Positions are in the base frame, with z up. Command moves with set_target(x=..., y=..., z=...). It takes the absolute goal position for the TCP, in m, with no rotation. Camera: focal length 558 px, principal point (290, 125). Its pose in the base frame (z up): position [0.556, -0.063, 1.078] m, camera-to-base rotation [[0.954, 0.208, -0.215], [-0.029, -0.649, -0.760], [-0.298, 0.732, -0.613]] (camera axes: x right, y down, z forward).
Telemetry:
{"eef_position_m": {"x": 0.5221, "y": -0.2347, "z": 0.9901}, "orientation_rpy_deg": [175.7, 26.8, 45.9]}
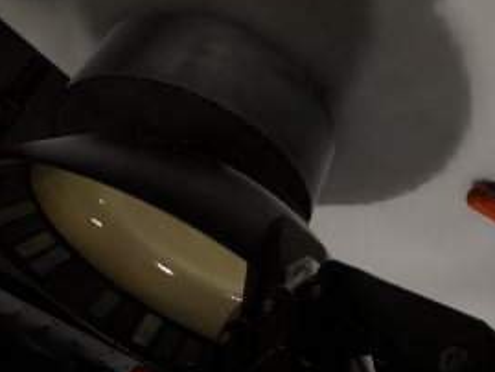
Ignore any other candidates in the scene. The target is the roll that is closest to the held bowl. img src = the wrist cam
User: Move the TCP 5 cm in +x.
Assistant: set_target(x=0.5721, y=-0.2347, z=0.9901)
